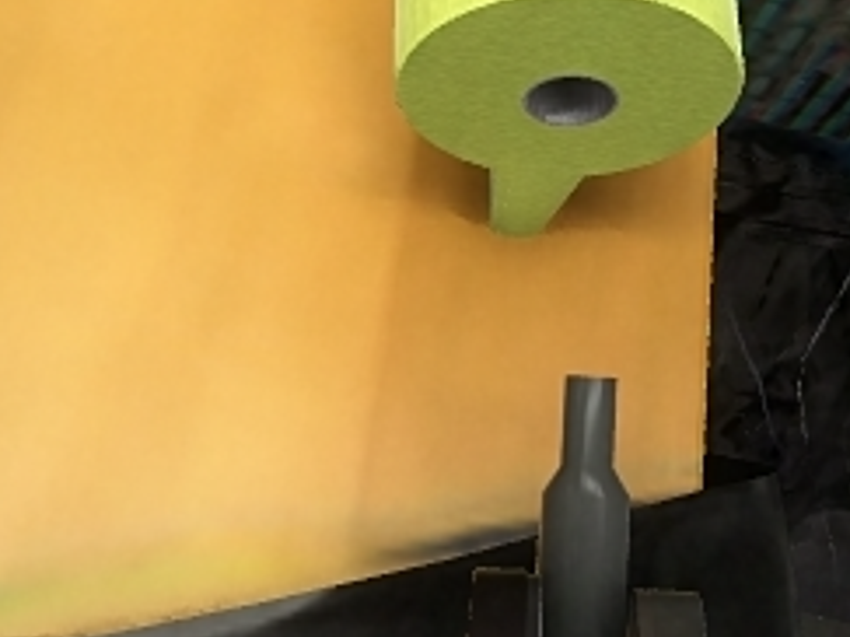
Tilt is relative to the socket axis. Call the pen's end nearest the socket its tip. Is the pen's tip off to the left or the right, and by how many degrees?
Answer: The right, 5.7°
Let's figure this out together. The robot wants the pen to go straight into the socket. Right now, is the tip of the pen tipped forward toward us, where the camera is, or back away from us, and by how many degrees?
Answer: Forward toward us, 11.1 degrees.
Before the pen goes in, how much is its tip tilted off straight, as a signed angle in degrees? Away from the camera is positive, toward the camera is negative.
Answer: -11.1°
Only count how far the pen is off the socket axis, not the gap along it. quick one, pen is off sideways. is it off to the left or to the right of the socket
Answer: to the right
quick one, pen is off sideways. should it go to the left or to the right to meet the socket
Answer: to the left
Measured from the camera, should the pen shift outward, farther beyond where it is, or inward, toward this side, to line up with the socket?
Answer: Outward
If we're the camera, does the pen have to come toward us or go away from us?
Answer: away from us
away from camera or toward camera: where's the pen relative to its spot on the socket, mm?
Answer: toward camera, 2 mm
